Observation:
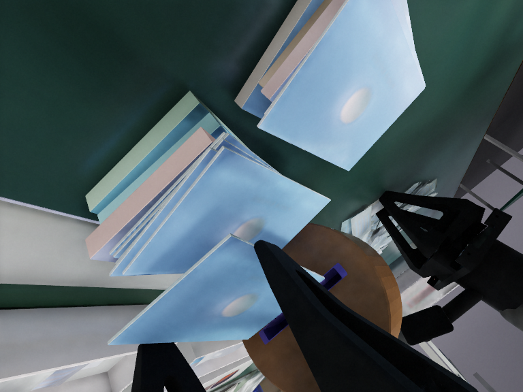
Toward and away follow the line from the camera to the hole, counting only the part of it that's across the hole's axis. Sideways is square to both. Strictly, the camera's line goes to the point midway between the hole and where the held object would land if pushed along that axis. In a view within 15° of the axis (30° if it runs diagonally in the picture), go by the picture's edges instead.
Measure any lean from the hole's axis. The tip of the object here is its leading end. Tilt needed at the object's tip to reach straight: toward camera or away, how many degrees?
Toward, 5°

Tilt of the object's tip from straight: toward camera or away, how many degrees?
Away, 5°

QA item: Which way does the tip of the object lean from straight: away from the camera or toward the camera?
The tip leans 5° away from the camera.

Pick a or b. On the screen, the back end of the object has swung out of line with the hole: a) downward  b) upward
b

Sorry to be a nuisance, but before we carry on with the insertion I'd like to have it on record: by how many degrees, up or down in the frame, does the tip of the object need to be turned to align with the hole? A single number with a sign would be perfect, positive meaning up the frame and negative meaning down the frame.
+9°

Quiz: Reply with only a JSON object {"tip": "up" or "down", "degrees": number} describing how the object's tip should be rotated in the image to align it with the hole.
{"tip": "up", "degrees": 9}
